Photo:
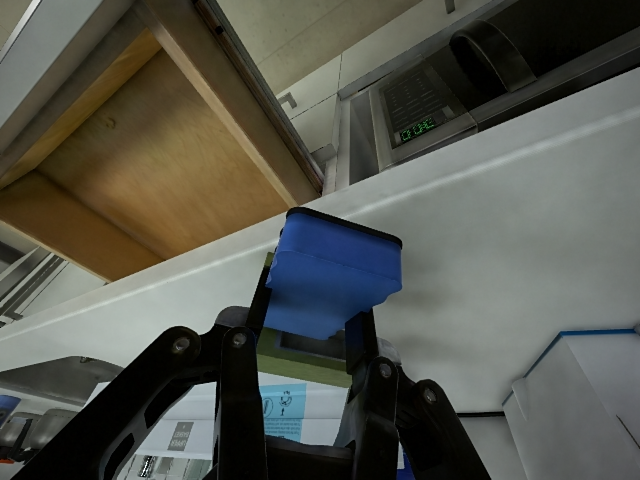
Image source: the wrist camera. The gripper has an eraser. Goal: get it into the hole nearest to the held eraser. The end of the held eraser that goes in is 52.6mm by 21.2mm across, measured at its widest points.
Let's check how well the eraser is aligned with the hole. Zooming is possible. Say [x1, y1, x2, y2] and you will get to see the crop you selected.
[150, 130, 440, 420]
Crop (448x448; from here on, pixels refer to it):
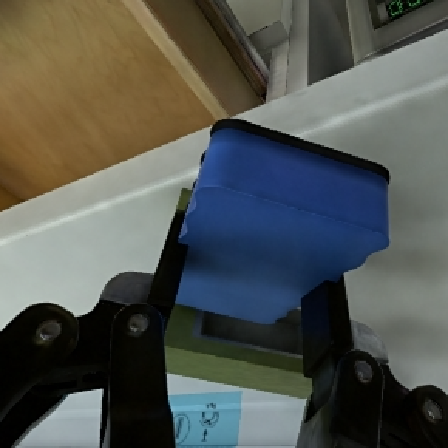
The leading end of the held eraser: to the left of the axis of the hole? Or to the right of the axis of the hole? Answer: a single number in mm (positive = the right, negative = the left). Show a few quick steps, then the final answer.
Leading end at (221, 290), hole at (258, 322)
Gap along the axis ≈ 7.7 mm
Pushed straight in, it lands at (217, 297)
Its miss has a component of 41.7 px to the left
Scale that way ≈ 2.05 px/mm
Offset = 41.7 / 2.05 = 20.3 mm
Answer: -20.3
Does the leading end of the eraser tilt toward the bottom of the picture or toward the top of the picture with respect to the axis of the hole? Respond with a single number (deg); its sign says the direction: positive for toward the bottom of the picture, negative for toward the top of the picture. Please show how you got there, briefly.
Leading end at (221, 290)
50 mm back along its center line: (249, 252)
If it were straight, that would be at (250, 233)
The difference has a component of 18.8 px toward the bottom of the picture
At about 2.32 px/mm, that's 18.8 / 2.32 = 8.1 mm
Its tail end leans asin(8.1 / 50) = 9° that way, so its leading end points toward the top of the picture
Answer: -9
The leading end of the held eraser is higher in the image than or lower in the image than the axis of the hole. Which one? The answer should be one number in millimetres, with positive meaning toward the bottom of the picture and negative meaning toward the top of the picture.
-9.7
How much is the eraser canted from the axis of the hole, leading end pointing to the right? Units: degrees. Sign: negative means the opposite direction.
0
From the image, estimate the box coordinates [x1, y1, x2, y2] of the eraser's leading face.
[165, 256, 271, 325]
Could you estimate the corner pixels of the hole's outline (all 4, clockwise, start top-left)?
(207, 288), (311, 312), (310, 357), (198, 334)
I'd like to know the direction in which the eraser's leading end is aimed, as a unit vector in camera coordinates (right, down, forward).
[-0.29, 0.52, 0.81]
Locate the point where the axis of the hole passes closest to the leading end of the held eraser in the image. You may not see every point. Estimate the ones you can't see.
(263, 316)
